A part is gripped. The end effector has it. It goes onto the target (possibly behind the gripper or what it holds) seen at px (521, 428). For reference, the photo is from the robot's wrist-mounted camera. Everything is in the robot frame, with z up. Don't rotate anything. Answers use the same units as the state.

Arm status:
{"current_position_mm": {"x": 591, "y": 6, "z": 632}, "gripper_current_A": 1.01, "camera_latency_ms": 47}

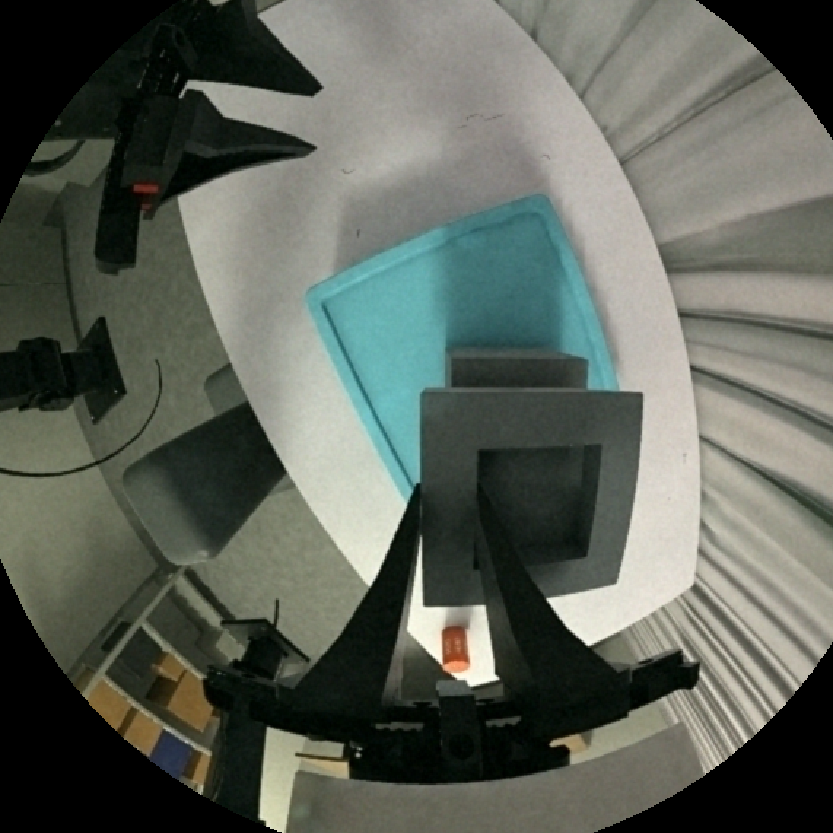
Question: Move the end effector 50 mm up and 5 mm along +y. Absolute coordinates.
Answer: {"x": 591, "y": 11, "z": 682}
